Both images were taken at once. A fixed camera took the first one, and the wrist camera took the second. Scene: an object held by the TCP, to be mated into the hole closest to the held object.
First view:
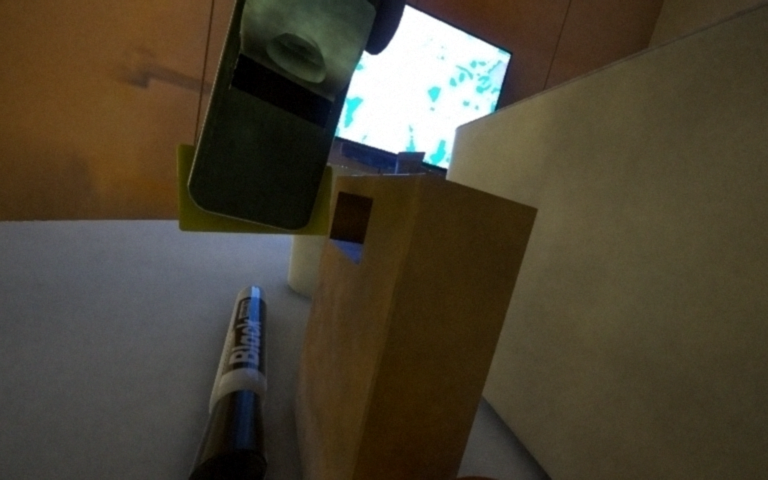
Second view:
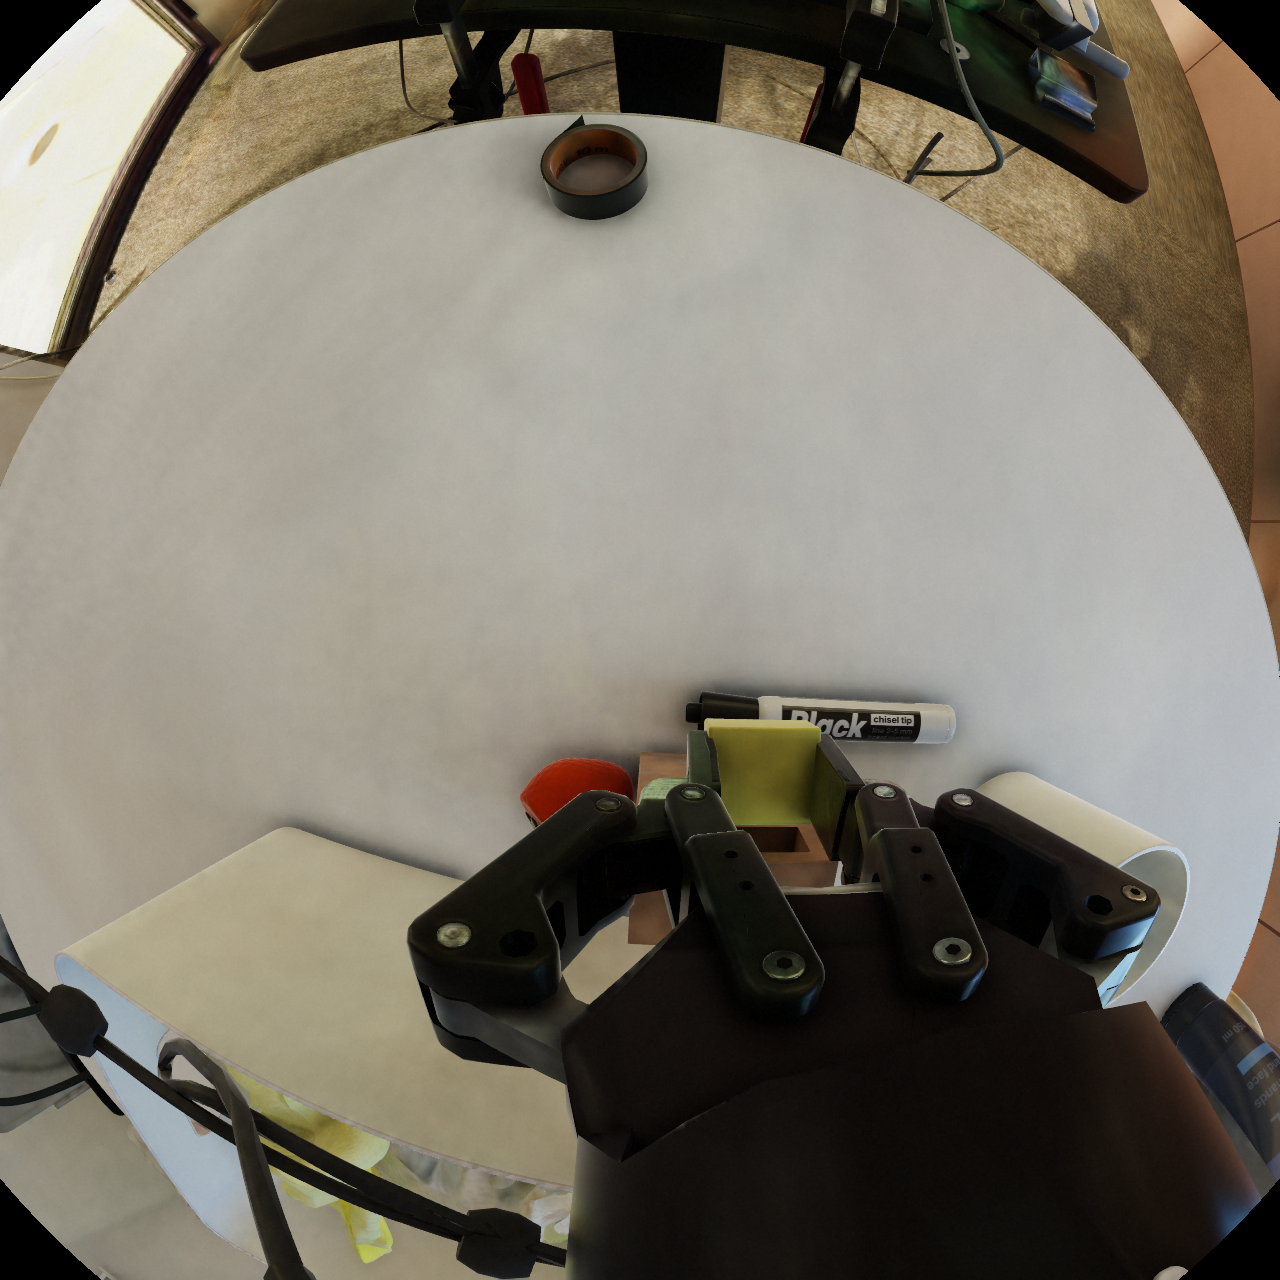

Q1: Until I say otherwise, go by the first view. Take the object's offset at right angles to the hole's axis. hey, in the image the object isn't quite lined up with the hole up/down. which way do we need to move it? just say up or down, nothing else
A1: down
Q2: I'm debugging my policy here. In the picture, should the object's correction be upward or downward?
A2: Downward
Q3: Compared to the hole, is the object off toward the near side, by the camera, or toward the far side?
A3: Toward the near side, 1.5 mm.
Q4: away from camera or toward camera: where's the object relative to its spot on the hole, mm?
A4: toward camera, 1.5 mm
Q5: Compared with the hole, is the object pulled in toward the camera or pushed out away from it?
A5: Pulled in
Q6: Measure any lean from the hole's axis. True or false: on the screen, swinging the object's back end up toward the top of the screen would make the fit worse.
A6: False
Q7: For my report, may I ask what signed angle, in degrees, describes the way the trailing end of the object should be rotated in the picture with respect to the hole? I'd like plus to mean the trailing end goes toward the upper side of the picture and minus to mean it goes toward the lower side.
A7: +7.1°
